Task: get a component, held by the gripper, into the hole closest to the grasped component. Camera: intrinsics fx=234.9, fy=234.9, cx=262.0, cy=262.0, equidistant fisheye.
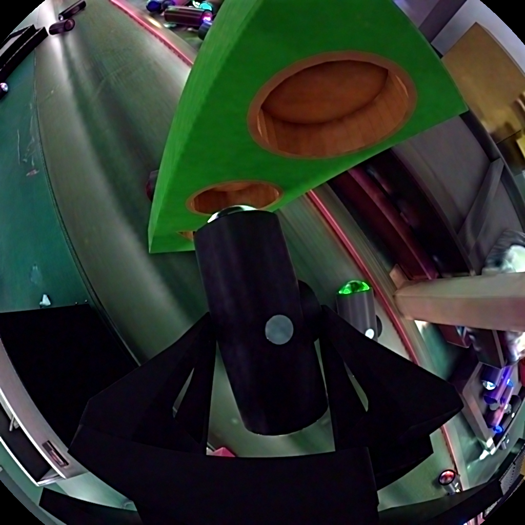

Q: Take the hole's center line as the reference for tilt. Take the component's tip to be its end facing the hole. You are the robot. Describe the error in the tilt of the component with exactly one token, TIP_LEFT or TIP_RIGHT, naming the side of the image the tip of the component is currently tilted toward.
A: TIP_LEFT
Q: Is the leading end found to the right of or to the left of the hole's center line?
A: Left
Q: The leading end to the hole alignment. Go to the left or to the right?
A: Right
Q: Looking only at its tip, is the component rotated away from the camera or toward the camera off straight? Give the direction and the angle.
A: Away from the camera, 6°
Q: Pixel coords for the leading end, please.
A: (231, 210)
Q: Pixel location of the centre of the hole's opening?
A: (235, 201)
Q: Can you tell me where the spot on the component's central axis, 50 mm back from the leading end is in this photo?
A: (256, 306)
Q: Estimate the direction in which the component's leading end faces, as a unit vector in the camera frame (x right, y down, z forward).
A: [-0.26, -0.95, 0.16]
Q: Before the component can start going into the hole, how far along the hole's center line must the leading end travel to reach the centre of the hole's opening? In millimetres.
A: 4.8 mm
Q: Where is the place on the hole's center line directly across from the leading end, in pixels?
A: (236, 209)
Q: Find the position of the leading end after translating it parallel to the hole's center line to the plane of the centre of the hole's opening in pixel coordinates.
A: (230, 201)
